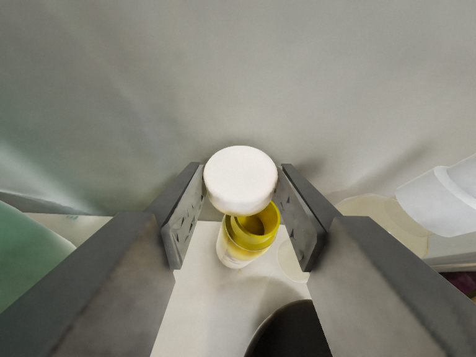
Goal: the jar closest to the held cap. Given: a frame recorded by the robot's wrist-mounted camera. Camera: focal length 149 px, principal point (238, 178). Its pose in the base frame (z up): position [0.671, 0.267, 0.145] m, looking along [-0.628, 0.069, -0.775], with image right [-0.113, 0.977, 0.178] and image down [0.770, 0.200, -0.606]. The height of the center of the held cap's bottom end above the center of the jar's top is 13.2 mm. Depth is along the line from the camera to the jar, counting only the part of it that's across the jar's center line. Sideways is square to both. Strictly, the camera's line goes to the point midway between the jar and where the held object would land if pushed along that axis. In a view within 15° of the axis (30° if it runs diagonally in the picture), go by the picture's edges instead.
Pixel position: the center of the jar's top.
(257, 213)

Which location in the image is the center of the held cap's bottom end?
(240, 187)

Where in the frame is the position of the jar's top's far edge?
(264, 195)

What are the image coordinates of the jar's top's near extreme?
(248, 235)

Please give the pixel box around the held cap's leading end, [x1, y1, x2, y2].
[207, 164, 272, 218]

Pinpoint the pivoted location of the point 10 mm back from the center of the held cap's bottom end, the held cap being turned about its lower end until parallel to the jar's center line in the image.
(244, 174)

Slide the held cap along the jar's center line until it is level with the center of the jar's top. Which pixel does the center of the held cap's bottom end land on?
(235, 200)

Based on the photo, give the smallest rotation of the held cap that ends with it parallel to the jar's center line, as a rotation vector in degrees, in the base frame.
[-10, -1, 0]

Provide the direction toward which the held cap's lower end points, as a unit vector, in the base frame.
[-0.02, 0.17, -0.98]

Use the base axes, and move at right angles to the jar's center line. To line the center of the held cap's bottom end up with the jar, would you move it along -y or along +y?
+y

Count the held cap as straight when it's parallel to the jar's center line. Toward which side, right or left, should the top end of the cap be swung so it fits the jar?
right

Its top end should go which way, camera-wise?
Away from the camera.
